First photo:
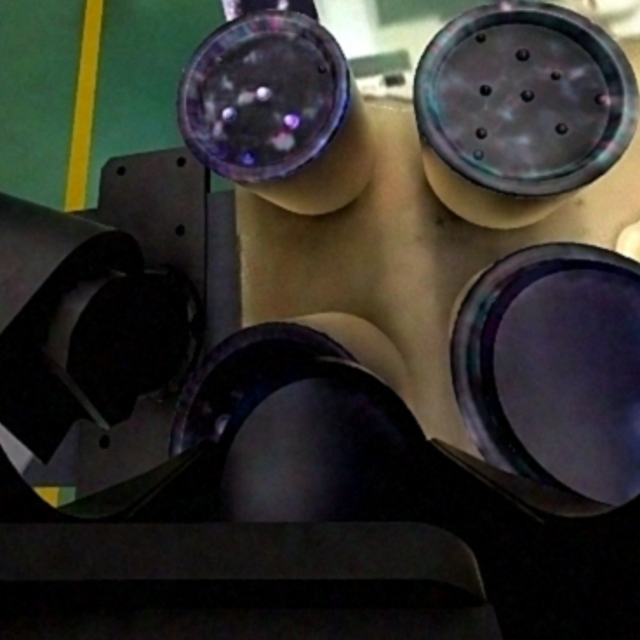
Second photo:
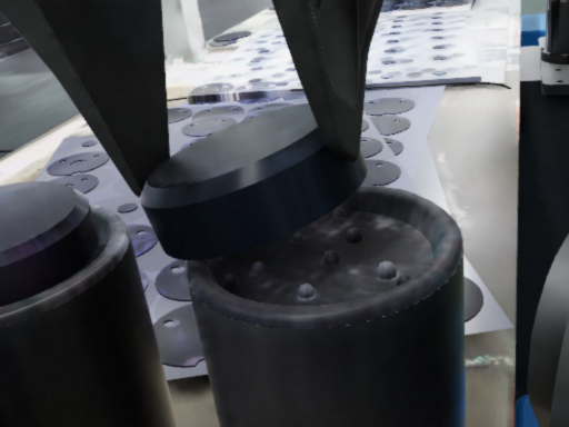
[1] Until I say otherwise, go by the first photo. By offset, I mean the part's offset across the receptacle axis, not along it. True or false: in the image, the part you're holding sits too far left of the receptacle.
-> False
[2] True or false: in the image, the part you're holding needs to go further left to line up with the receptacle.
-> True
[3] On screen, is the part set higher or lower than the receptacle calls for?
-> lower
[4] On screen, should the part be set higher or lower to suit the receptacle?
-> higher
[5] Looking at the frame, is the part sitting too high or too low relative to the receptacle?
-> Too low
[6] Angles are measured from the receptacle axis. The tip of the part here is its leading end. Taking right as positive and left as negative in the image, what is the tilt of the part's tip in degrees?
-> -14°
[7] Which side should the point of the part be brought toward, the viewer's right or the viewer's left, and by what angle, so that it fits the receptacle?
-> The viewer's right, 14°
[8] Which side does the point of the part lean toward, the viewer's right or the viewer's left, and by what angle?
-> The viewer's left, 14°
